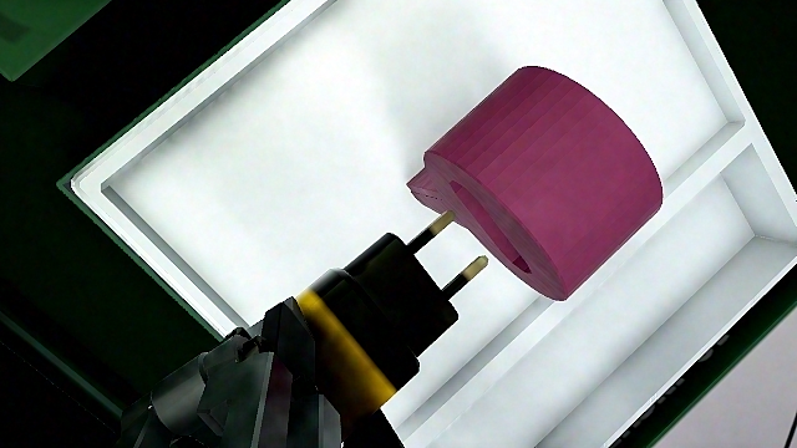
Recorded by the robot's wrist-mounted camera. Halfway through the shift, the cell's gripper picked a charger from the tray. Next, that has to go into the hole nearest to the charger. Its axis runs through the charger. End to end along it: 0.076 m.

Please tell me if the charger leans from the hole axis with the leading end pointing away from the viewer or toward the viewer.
away
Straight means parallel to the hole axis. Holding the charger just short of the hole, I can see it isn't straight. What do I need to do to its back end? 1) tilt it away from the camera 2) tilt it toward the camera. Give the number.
1
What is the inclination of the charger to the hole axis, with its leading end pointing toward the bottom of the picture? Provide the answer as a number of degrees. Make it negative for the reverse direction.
1
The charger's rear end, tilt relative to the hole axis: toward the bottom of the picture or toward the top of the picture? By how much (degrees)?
up, 1°
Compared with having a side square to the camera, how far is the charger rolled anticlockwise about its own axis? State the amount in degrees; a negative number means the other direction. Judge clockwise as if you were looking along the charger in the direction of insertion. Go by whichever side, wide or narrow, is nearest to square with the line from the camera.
-18
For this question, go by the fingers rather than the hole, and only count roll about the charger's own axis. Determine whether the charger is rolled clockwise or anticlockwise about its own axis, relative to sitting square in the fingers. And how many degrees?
anticlockwise, 6°
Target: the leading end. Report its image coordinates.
(470, 235)
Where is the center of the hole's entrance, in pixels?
(490, 228)
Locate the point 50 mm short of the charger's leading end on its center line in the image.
(345, 344)
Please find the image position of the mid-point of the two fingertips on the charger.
(323, 350)
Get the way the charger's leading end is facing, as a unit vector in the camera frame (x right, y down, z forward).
[0.75, -0.63, 0.22]
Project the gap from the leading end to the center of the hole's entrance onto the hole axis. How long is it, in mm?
6 mm
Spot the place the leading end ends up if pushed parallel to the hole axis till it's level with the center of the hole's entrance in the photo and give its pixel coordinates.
(484, 221)
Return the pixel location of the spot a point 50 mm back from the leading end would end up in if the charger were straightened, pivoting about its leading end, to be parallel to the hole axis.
(349, 346)
